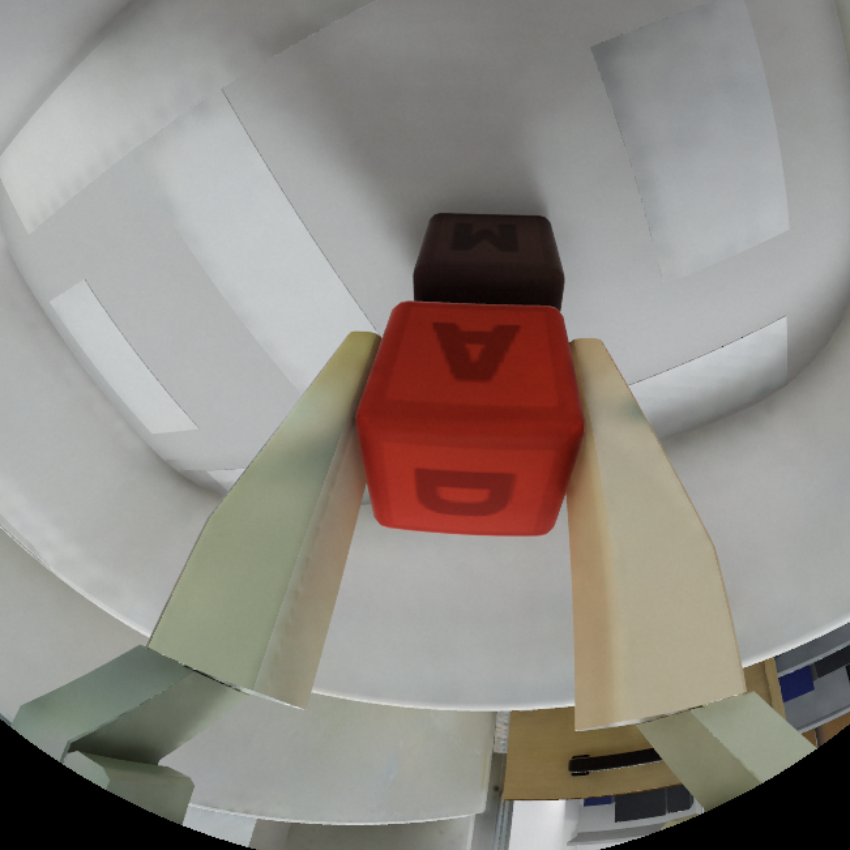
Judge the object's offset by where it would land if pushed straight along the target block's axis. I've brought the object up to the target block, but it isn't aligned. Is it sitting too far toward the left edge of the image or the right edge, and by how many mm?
The left edge, 2 mm
